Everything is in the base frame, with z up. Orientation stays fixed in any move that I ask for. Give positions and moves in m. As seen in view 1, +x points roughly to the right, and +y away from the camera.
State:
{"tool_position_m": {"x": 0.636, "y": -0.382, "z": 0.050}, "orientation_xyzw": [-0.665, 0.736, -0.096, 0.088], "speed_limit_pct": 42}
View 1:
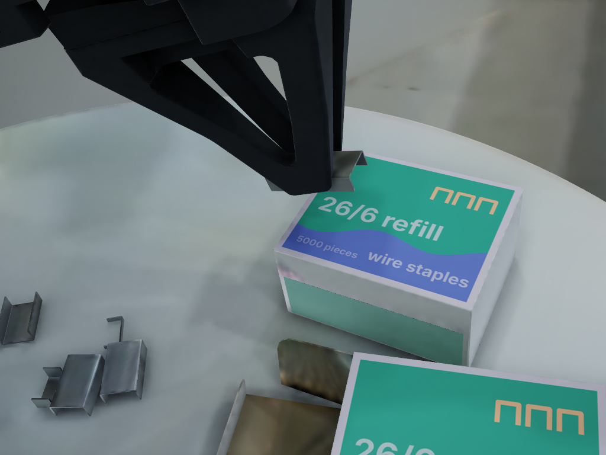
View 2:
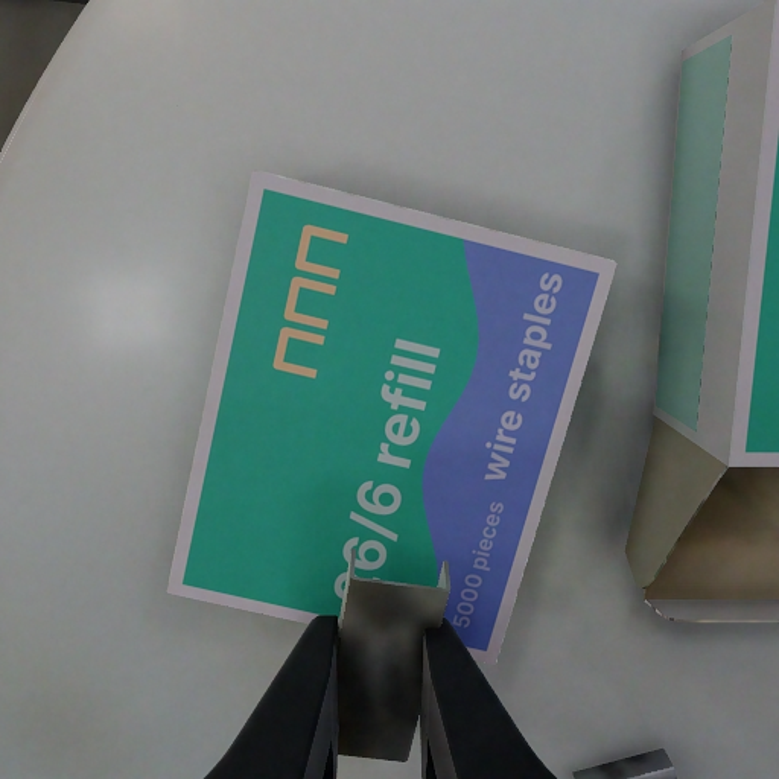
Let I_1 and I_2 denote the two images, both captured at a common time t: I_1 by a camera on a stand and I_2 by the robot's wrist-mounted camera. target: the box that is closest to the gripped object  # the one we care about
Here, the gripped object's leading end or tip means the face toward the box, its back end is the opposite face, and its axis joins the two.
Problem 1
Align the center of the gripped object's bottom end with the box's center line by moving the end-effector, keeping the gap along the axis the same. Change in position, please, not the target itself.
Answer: {"x": 0.025, "y": -0.002, "z": 0.000}

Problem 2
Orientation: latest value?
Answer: [-0.665, 0.736, -0.096, 0.088]

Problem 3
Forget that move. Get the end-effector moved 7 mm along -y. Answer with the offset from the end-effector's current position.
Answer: {"x": 0.000, "y": -0.007, "z": 0.000}
